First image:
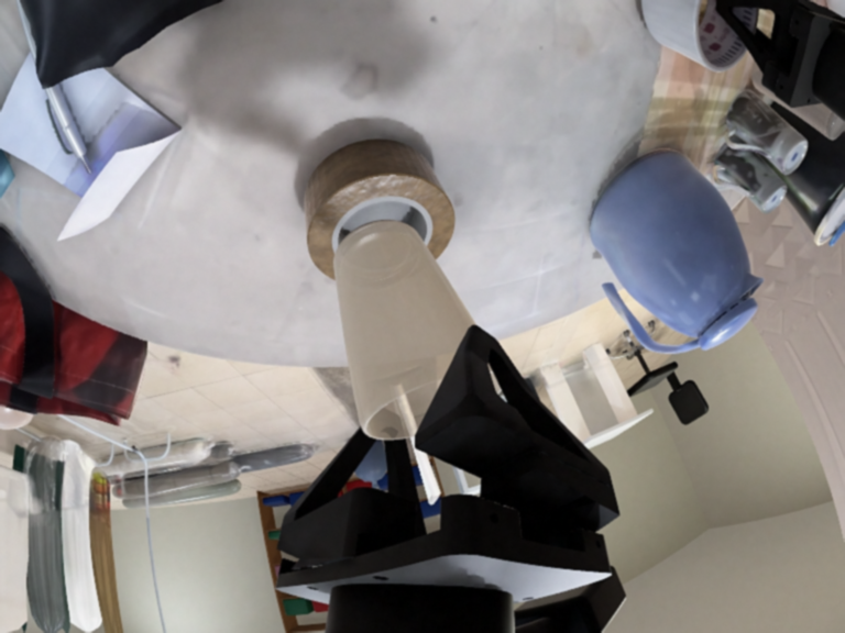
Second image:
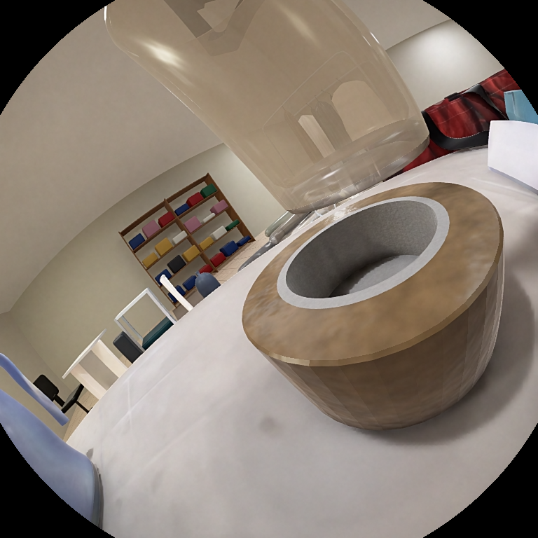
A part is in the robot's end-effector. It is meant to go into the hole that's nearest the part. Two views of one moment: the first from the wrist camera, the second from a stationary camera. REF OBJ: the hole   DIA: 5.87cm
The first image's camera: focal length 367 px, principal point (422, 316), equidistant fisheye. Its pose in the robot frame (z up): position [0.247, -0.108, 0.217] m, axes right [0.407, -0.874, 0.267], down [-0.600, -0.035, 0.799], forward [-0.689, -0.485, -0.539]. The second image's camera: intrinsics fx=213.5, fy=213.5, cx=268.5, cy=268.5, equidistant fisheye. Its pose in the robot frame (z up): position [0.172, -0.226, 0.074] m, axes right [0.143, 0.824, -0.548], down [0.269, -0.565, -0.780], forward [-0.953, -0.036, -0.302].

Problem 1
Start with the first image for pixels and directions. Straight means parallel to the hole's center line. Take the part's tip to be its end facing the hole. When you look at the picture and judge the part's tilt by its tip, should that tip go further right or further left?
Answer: The tip should go further right.
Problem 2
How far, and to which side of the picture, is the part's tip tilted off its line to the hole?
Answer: 4° to the left
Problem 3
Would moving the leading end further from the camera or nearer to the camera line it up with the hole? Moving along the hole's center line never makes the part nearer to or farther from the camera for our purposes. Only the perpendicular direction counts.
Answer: further
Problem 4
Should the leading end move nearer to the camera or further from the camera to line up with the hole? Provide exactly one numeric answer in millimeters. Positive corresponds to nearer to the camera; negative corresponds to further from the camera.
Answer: -9.1
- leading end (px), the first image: (377, 253)
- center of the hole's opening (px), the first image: (383, 237)
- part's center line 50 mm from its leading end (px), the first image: (402, 319)
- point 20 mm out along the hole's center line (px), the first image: (389, 259)
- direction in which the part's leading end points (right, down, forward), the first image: [-0.33, -0.78, 0.53]
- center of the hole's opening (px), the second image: (356, 239)
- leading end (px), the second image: (357, 171)
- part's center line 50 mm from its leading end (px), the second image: (264, 53)
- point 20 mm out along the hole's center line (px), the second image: (329, 188)
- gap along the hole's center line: 20.7 mm
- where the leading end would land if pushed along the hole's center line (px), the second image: (383, 226)
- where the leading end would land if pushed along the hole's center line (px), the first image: (371, 230)
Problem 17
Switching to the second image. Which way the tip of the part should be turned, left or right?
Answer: It should be turned to the left.
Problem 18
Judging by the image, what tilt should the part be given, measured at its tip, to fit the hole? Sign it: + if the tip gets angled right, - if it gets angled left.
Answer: -2°
